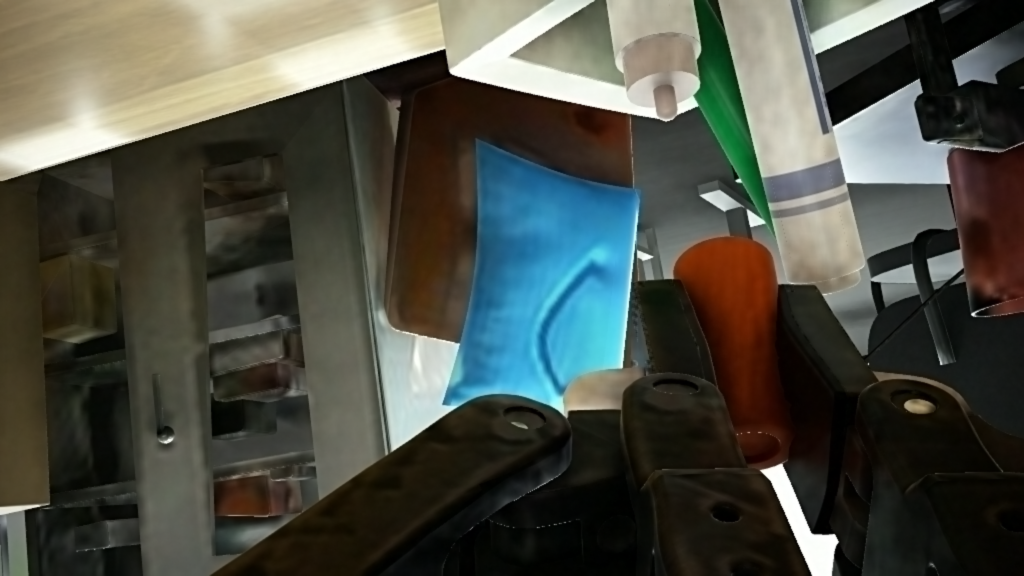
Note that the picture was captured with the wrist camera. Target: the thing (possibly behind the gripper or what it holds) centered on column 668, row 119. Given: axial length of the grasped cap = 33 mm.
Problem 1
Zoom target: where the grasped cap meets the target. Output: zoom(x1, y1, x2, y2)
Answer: zoom(480, 60, 940, 520)
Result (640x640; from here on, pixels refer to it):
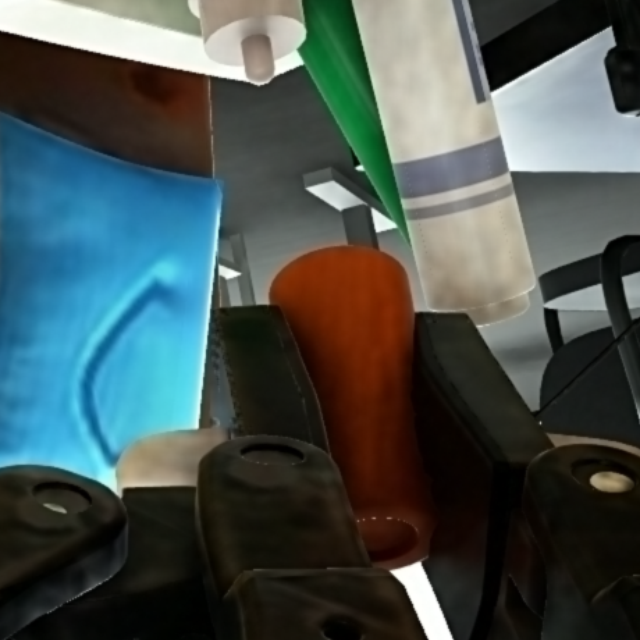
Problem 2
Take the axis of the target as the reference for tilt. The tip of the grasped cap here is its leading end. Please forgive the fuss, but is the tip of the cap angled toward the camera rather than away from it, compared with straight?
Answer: No
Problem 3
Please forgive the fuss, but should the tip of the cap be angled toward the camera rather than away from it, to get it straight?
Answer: Yes
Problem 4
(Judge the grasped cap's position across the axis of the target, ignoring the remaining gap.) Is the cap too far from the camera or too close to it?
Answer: Too far from the camera, by 2.6 mm.
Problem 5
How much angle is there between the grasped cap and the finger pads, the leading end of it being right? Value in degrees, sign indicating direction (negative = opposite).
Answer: 0
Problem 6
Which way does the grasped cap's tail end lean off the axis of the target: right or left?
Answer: left
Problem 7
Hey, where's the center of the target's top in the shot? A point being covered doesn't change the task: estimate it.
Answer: (262, 82)
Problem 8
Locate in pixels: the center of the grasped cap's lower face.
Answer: (338, 289)
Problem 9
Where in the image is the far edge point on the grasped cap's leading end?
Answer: (344, 331)
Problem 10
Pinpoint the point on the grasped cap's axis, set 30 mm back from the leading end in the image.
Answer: (371, 516)
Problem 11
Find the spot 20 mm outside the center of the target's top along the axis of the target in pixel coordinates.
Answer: (294, 246)
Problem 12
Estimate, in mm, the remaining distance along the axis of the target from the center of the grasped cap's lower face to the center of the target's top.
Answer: 25.3 mm
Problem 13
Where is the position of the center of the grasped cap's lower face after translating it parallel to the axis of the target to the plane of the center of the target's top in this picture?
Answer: (297, 82)
